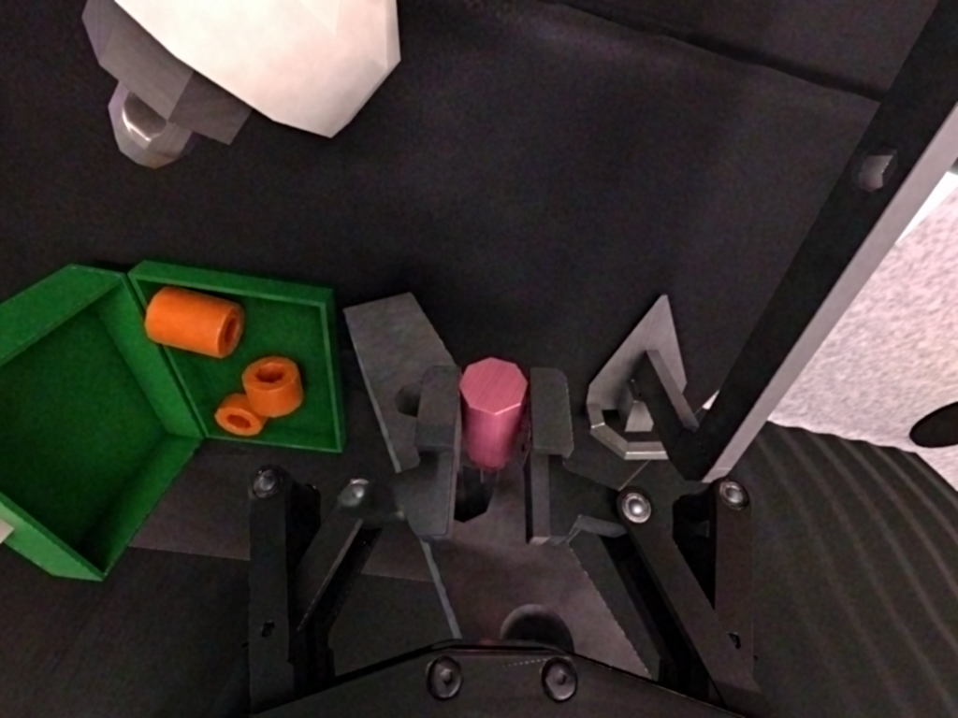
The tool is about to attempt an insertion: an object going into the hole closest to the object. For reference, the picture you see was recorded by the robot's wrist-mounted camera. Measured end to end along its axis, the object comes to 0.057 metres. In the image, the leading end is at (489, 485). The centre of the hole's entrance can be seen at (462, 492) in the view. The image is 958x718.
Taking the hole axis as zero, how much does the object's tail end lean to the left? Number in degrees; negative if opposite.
0
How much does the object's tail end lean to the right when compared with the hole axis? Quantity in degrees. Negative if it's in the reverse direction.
0
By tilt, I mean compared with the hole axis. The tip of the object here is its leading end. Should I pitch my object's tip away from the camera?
No.
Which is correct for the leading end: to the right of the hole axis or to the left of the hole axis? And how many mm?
right, 8.7 mm
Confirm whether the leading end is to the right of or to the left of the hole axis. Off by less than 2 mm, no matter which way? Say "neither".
right
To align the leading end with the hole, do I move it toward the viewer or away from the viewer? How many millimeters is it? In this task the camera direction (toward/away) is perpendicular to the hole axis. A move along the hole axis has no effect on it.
toward, 1.5 mm
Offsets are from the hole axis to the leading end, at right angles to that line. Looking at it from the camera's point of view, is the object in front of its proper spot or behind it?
behind
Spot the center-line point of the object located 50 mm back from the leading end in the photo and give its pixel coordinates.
(492, 401)
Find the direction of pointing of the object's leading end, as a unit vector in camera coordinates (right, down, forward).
[0.01, 0.63, 0.78]
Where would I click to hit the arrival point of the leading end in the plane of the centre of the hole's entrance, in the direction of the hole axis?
(489, 486)
